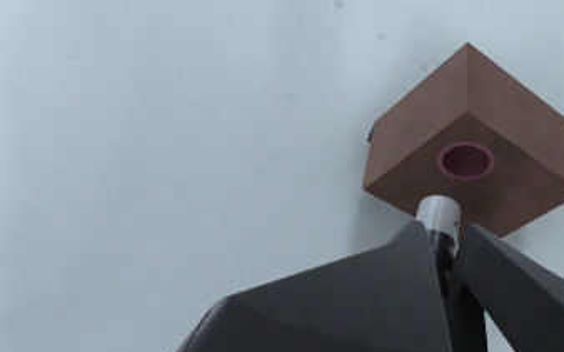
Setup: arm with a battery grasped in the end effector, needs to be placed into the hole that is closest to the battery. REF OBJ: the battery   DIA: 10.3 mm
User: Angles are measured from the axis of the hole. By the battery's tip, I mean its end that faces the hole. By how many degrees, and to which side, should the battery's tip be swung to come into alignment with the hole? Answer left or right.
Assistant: 5.8 degrees, left

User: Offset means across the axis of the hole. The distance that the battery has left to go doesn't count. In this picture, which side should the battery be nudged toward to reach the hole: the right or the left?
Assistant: It should be nudged toward the right.

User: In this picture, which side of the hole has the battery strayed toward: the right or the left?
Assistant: It has strayed toward the left.

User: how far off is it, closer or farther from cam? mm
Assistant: farther, 2 mm
